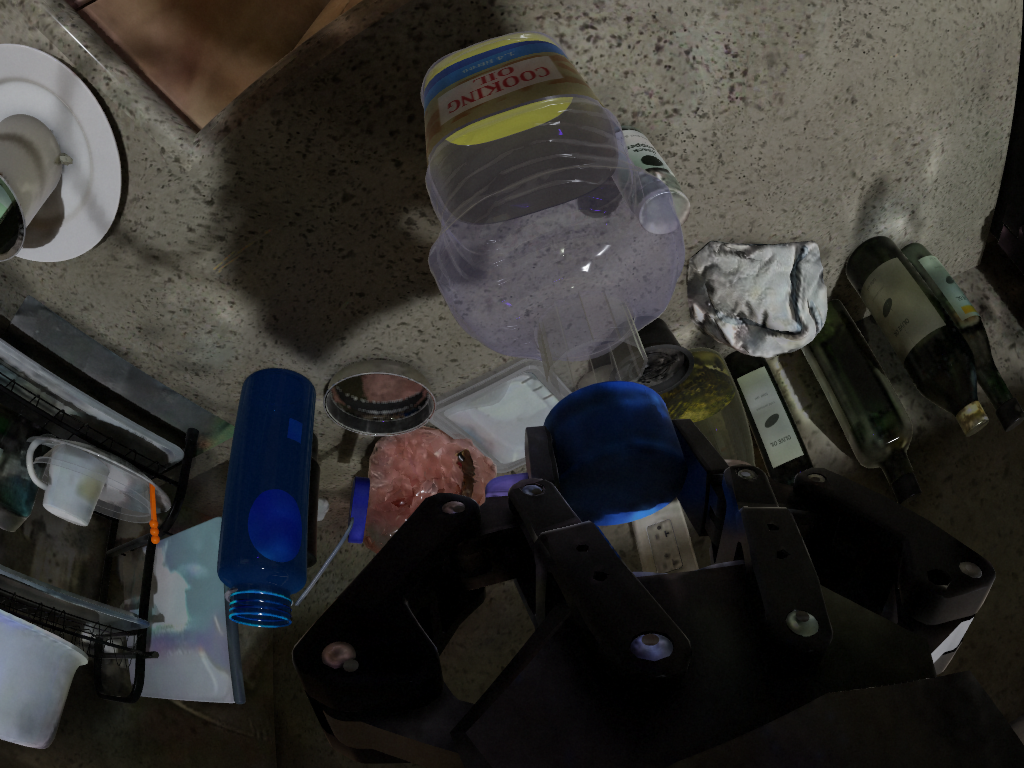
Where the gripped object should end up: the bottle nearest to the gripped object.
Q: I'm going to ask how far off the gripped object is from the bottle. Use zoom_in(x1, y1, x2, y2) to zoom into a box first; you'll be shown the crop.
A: zoom_in(490, 300, 730, 540)
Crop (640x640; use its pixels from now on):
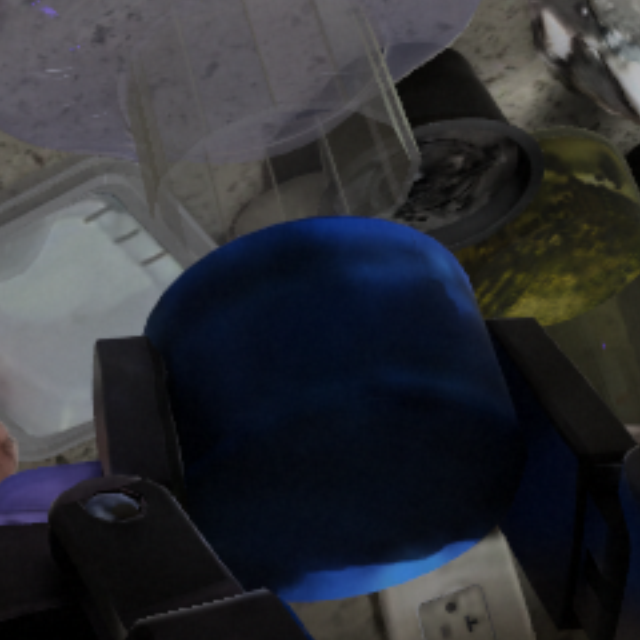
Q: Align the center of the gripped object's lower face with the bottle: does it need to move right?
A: yes
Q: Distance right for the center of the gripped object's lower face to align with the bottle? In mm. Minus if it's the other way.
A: 2.4
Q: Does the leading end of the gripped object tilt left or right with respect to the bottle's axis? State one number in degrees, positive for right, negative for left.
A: 1
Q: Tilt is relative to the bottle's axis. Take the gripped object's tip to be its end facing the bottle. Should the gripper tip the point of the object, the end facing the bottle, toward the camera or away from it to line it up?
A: Toward the camera
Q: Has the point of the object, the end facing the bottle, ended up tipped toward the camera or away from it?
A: Away from it
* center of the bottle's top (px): (287, 192)
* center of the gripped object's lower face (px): (306, 330)
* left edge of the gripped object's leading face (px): (142, 373)
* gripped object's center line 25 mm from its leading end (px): (346, 501)
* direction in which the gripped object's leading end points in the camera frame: [-0.07, -0.71, 0.70]
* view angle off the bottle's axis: 55 degrees
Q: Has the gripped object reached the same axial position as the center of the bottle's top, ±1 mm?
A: no
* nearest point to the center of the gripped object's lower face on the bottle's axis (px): (324, 324)
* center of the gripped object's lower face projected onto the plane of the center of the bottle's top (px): (270, 198)
